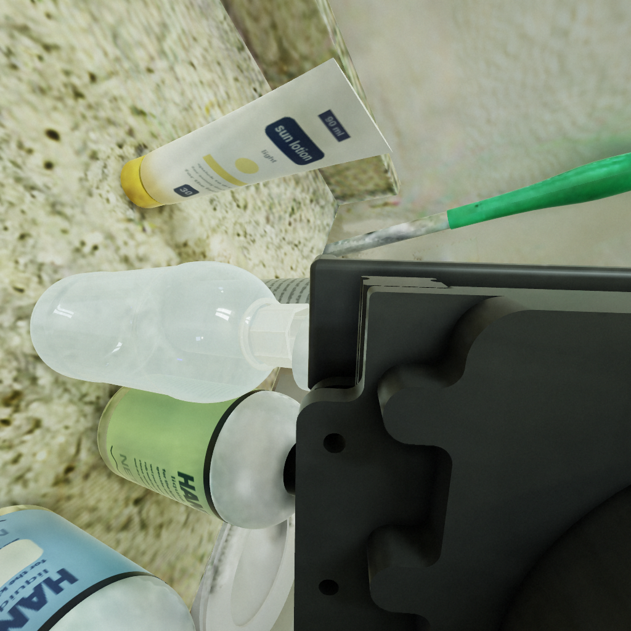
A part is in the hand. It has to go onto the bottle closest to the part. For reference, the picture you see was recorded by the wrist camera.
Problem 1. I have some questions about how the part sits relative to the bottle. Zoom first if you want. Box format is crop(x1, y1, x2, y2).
crop(200, 260, 370, 430)
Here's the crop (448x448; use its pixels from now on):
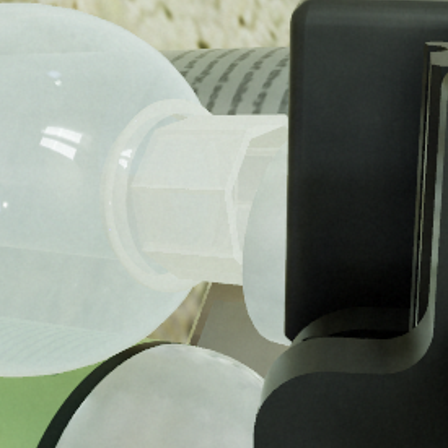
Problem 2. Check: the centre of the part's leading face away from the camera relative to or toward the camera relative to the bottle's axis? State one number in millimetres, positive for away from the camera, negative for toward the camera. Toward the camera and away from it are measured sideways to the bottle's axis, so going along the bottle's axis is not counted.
-1
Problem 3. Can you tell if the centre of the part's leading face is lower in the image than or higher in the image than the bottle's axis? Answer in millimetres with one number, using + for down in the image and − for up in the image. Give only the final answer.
4
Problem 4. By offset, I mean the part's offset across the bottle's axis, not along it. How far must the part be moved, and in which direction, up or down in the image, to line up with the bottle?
4 mm up
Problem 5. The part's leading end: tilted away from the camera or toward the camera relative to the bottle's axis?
toward
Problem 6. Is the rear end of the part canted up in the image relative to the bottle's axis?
no
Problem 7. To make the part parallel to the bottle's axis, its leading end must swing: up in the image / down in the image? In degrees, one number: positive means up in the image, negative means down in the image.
-7
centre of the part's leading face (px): (299, 233)
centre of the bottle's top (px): (277, 200)
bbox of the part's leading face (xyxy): [240, 125, 349, 342]
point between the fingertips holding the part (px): (376, 213)
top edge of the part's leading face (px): (318, 126)
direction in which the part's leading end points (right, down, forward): [-0.87, -0.14, 0.47]
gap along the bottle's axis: 4 mm
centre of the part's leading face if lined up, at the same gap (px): (304, 201)
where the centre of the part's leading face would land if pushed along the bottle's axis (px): (272, 232)
